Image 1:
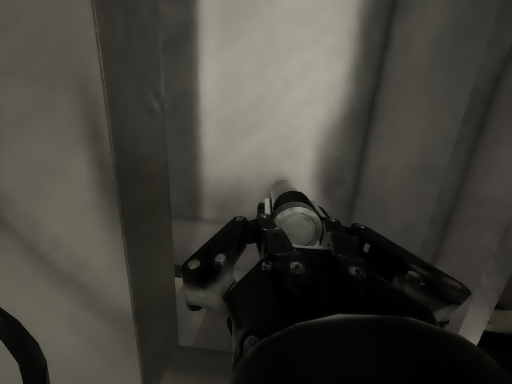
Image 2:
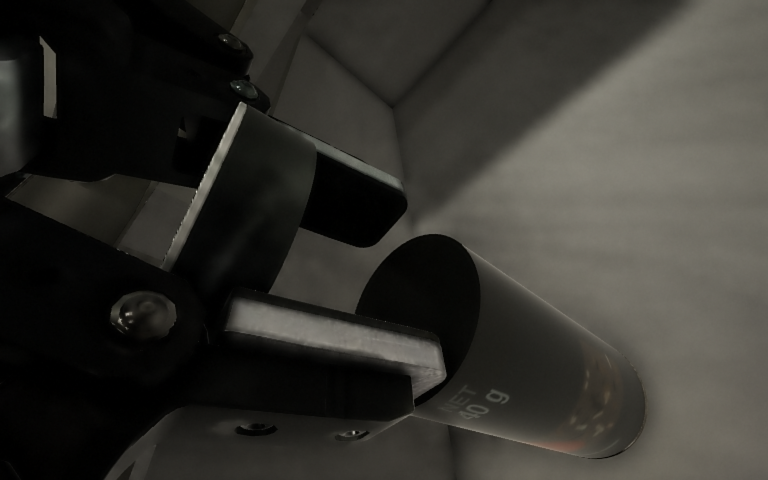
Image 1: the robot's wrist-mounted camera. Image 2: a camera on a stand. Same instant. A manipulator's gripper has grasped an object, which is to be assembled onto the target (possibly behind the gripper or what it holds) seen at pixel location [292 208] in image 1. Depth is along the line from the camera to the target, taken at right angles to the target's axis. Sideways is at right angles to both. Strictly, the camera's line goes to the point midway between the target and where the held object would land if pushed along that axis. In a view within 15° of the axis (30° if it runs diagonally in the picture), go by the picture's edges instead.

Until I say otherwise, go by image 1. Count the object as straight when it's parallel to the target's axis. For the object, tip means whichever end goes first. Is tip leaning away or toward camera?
toward
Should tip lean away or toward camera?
away
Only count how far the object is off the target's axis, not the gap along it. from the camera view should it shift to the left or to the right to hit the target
to the right
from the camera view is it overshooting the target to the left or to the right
to the left
